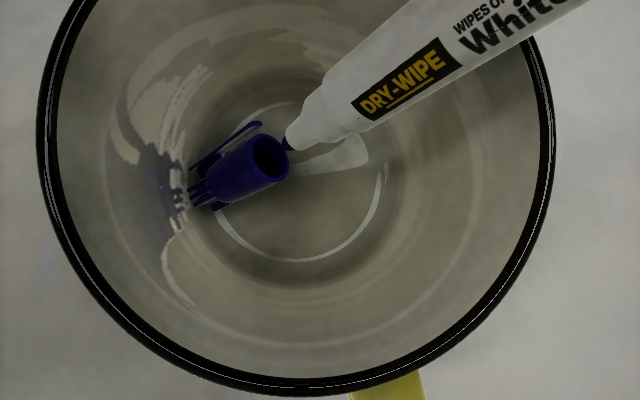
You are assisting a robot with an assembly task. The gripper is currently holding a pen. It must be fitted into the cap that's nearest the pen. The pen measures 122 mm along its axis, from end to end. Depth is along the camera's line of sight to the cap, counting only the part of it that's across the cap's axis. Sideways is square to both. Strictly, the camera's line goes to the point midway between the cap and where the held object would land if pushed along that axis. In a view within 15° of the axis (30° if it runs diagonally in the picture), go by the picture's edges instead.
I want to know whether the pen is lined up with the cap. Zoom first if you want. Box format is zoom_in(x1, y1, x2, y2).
zoom_in(190, 50, 380, 240)
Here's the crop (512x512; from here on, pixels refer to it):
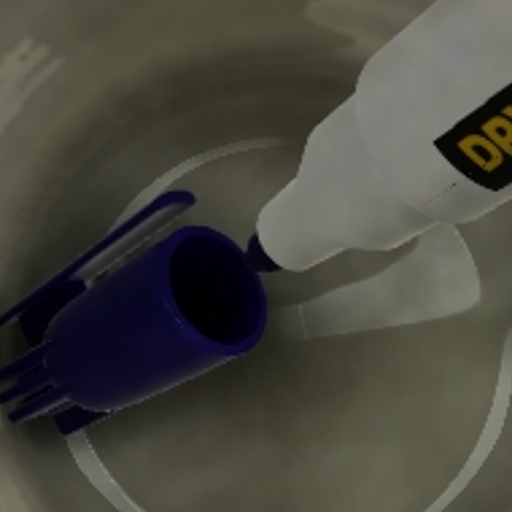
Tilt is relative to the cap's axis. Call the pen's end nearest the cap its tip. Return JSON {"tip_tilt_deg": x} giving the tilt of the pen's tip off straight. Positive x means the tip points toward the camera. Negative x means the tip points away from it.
{"tip_tilt_deg": -10.4}
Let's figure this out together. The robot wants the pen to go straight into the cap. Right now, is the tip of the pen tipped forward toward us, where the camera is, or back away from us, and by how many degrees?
Back away from us, 10.4 degrees.
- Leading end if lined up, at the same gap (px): (280, 253)
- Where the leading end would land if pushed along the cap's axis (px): (185, 300)
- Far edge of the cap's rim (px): (250, 270)
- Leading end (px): (249, 263)
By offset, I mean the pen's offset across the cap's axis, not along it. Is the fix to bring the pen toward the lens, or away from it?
Away from the lens, 5.1 mm.
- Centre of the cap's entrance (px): (216, 289)
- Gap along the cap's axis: 10.7 mm
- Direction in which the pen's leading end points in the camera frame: [-0.59, 0.25, 0.77]
